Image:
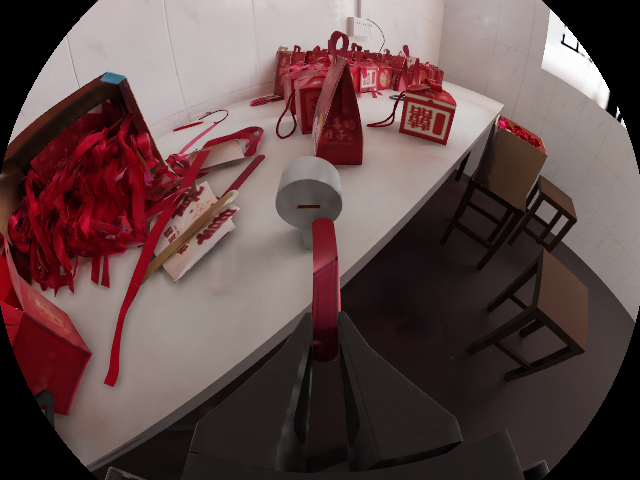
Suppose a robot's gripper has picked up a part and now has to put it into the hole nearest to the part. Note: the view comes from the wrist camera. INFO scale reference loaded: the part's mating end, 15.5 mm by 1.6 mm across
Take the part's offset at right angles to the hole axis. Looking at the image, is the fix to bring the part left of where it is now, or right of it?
The fix is to bring it left.

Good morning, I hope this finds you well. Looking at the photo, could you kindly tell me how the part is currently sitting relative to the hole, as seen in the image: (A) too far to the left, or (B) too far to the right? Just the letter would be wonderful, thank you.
B
